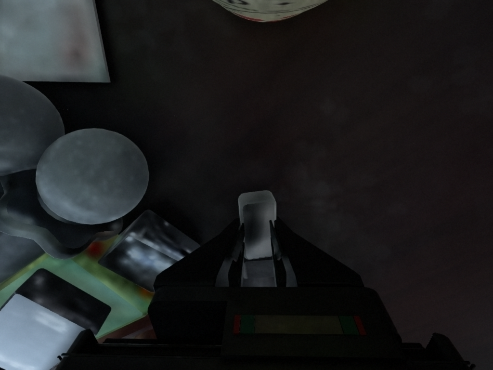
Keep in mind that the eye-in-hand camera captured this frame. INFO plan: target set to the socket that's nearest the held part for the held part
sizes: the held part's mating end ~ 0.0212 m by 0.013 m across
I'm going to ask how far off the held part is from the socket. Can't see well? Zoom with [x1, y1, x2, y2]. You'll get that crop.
[190, 160, 310, 280]
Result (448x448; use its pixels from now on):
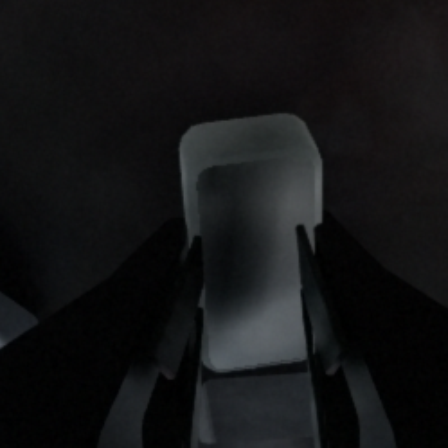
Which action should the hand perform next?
Swing the held part's tail end 4° left, pivoting on its leading end. Turn it 10° clockwise, as seen from its tail end. Then guide it straight in.
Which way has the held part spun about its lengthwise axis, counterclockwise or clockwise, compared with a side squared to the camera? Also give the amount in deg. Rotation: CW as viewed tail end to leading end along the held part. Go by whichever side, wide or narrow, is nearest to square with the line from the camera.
Counterclockwise, 8°
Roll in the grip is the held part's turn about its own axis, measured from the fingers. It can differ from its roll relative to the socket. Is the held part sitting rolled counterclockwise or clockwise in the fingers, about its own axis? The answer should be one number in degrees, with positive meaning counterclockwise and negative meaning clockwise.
10
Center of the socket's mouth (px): [264, 406]
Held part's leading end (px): [256, 344]
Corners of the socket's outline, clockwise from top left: [202, 379], [325, 371], [332, 435], [198, 444]
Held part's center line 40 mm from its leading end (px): [246, 147]
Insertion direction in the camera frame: [0.13, 0.89, 0.44]
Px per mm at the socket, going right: 5.4
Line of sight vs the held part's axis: 49°
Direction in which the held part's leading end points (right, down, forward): [0.06, 0.90, 0.43]
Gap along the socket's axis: 14.9 mm
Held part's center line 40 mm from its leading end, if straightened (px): [228, 150]
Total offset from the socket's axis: 0.2 mm
